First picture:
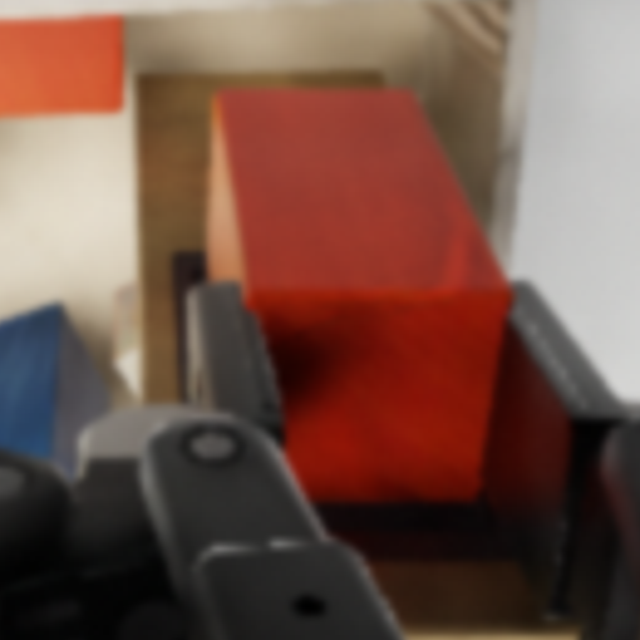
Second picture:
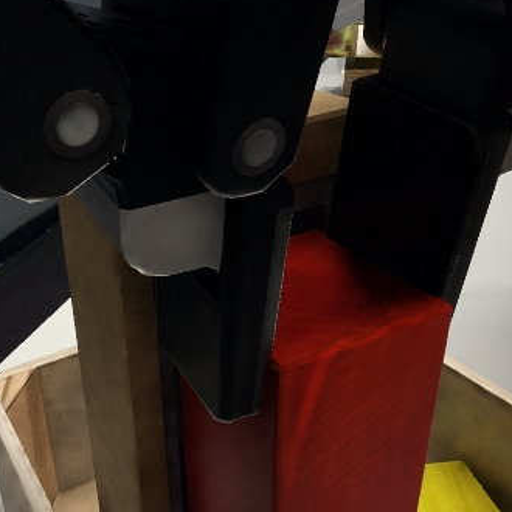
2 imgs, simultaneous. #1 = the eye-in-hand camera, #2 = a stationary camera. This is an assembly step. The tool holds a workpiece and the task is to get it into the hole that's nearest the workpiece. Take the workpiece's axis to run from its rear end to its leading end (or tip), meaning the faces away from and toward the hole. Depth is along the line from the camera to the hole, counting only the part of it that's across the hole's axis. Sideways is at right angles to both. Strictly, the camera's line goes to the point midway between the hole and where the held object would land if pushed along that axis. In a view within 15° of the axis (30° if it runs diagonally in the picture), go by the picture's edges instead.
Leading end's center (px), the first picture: [326, 369]
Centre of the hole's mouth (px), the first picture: [319, 381]
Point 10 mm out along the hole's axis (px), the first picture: [323, 317]
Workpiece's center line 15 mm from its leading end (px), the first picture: [335, 271]
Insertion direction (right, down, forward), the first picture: [0.02, 0.87, 0.49]
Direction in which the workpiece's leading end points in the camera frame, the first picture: [0.00, 0.88, 0.48]
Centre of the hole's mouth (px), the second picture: [249, 370]
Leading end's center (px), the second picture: [246, 381]
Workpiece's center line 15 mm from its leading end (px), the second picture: [297, 433]
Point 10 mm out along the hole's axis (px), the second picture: [283, 401]
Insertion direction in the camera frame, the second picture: [-0.38, -0.36, 0.85]
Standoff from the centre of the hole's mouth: 0.7 mm
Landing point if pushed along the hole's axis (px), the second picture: [244, 379]
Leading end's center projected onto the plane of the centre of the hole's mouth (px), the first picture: [326, 373]
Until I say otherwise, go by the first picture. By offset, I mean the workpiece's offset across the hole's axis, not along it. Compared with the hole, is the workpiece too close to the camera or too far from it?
Too far
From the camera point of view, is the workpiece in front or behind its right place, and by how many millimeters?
Behind, 1.8 mm
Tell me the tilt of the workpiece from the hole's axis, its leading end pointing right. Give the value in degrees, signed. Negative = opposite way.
-1
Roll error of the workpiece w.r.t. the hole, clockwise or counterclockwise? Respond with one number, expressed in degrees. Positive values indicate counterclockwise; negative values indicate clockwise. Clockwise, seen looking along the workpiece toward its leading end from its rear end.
0
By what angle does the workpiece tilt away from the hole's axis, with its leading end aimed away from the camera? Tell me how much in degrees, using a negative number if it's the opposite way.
-1
